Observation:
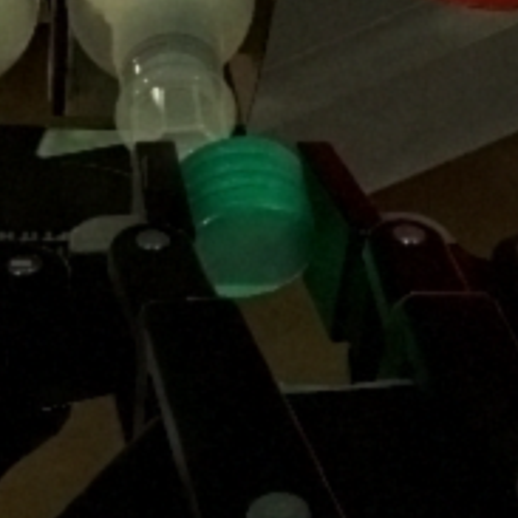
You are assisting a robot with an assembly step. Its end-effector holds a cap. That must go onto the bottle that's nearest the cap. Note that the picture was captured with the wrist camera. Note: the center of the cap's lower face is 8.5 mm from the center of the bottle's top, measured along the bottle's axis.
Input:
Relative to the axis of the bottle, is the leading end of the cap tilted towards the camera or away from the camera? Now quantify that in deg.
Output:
Towards, 6°

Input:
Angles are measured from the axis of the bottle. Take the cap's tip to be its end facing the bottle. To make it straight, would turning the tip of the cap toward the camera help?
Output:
No

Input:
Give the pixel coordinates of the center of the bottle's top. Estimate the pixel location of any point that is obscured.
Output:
(181, 165)

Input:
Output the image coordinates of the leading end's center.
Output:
(235, 183)

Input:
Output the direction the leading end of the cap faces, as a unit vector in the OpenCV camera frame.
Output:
[-0.02, -0.67, 0.74]

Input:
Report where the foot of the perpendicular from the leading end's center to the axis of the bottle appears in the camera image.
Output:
(185, 193)

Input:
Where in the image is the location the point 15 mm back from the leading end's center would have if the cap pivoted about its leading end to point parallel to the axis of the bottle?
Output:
(245, 239)

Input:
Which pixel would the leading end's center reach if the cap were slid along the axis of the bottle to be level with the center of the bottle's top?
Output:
(230, 155)
